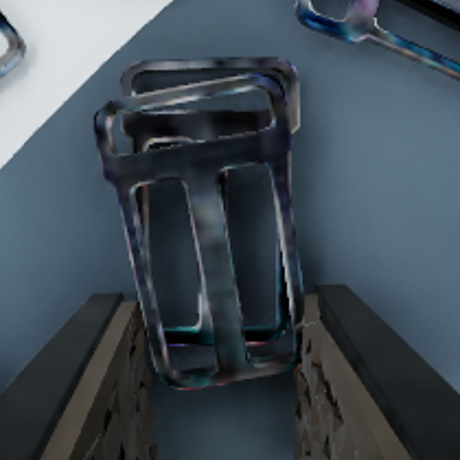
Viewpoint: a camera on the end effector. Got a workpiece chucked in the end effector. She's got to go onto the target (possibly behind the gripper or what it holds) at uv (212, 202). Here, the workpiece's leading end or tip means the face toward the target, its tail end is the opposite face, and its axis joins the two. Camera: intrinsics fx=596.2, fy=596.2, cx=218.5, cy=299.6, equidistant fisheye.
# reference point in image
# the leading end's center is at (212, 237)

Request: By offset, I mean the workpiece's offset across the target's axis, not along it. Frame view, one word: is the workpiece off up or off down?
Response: down
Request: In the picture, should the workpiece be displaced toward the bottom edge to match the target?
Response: No
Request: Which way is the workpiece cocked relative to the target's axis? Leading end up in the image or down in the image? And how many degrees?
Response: Up, 5°
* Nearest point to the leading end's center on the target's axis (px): (212, 203)
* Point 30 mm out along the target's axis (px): (214, 215)
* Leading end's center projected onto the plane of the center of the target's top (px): (212, 235)
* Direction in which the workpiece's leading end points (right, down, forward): [-0.01, -0.28, 0.96]
